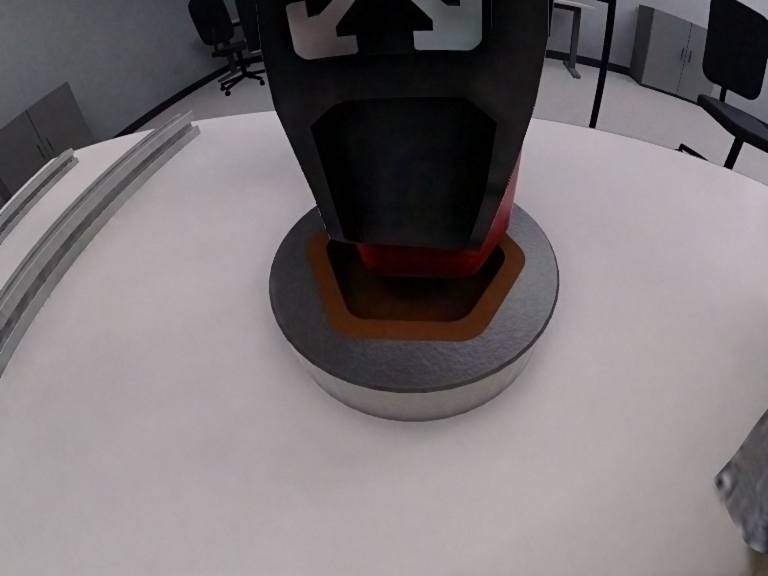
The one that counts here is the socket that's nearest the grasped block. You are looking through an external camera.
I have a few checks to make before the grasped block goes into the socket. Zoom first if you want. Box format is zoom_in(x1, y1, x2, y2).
zoom_in(230, 80, 580, 430)
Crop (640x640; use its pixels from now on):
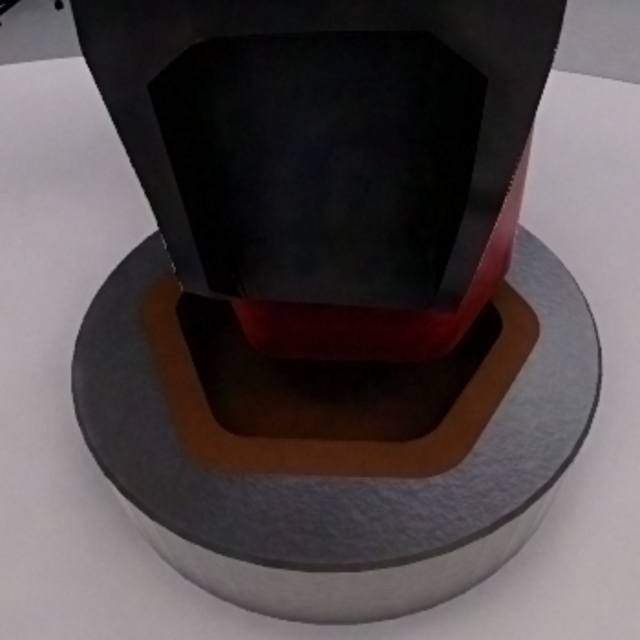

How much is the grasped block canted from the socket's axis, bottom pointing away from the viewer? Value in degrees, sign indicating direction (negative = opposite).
0

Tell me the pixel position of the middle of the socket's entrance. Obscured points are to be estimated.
(333, 312)

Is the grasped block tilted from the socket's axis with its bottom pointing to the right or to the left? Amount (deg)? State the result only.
0°

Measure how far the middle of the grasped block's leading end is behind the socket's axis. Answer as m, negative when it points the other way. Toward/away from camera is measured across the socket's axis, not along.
0.009

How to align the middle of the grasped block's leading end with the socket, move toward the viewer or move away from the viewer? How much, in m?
0.009 m toward

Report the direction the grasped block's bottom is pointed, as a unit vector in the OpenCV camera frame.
[0.09, 0.63, 0.77]

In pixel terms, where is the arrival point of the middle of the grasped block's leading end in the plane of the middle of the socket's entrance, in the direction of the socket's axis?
(355, 267)

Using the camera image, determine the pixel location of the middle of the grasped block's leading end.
(355, 261)

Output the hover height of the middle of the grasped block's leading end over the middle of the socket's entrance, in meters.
0.001

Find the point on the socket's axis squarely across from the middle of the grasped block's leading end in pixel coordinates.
(333, 306)

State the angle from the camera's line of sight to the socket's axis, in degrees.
46
